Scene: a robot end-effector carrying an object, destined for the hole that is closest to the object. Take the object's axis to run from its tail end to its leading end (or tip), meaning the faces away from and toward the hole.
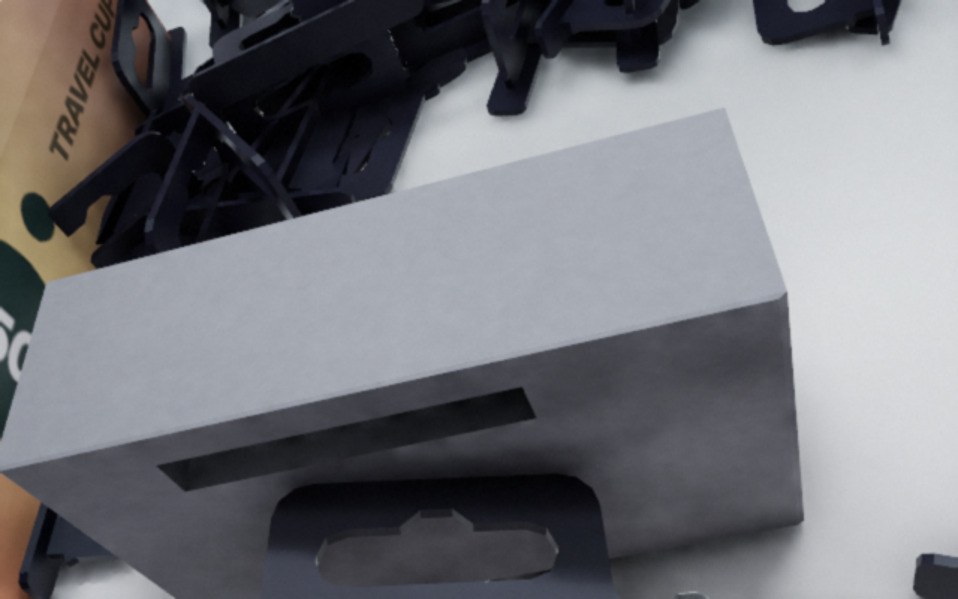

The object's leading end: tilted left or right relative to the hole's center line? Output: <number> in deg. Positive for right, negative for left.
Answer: +1

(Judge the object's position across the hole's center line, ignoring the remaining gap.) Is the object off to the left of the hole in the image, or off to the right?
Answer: It's off to the right.

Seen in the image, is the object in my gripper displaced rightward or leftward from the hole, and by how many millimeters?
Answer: Rightward, 11 mm

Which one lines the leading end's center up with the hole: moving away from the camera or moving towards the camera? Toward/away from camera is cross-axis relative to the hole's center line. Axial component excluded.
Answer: towards

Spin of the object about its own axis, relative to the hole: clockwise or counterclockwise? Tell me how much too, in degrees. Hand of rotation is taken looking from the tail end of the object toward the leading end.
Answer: 16° clockwise

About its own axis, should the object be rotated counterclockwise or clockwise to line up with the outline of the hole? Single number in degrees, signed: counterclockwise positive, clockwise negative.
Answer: +16

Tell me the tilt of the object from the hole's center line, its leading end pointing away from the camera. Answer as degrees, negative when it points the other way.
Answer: +7

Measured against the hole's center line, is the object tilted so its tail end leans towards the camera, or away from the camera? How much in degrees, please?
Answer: 7° towards

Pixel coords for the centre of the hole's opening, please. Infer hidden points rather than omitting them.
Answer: (343, 442)

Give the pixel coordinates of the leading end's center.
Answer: (436, 482)

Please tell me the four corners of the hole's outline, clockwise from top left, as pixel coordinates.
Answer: (155, 465), (522, 386), (536, 418), (185, 491)

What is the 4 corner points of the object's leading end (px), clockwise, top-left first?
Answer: (288, 484), (582, 472), (581, 480), (290, 493)

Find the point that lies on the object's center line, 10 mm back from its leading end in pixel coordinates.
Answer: (437, 550)

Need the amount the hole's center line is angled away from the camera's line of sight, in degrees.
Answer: 59

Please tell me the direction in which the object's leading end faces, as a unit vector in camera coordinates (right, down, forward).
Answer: [-0.05, -0.69, 0.73]

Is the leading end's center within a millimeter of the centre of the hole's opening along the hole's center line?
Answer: yes

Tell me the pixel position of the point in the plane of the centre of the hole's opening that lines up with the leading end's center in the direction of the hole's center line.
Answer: (435, 480)

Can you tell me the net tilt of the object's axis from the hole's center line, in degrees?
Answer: 7
